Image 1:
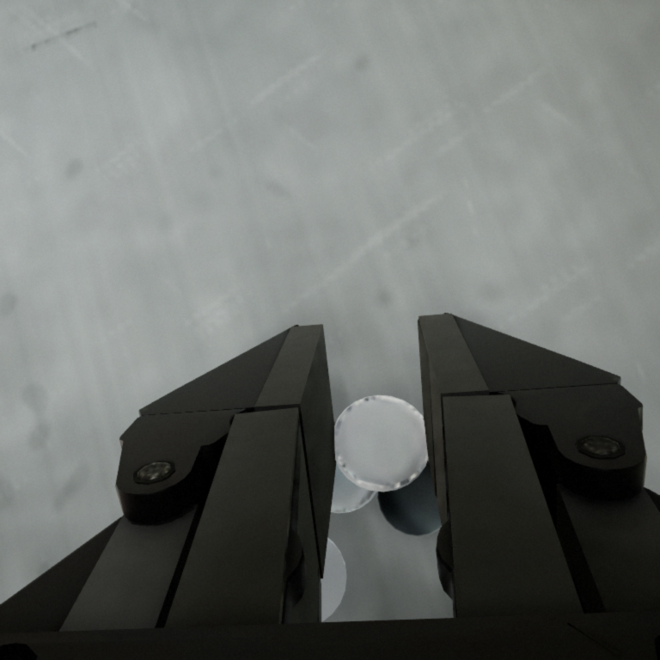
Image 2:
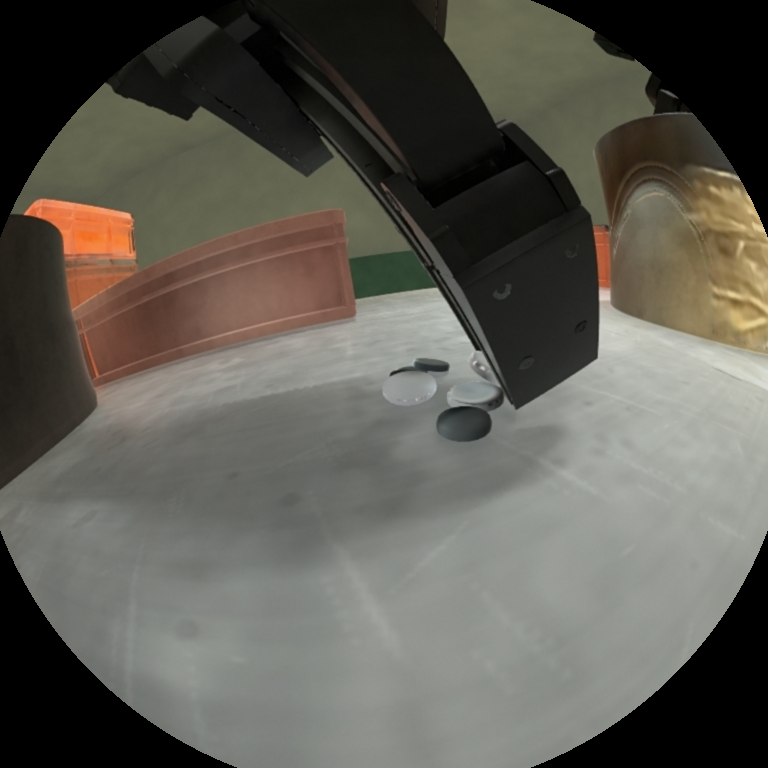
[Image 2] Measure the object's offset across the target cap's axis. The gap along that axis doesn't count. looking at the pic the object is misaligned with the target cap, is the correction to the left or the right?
to the left

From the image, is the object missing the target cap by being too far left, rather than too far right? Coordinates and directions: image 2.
No

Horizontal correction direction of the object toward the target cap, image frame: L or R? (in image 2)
L

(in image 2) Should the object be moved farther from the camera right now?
Yes

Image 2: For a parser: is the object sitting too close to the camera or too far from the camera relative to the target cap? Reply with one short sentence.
It is too close to the camera.

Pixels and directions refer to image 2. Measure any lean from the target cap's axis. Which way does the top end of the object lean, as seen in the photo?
Right

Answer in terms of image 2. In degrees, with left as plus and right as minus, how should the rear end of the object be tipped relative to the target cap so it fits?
+24°
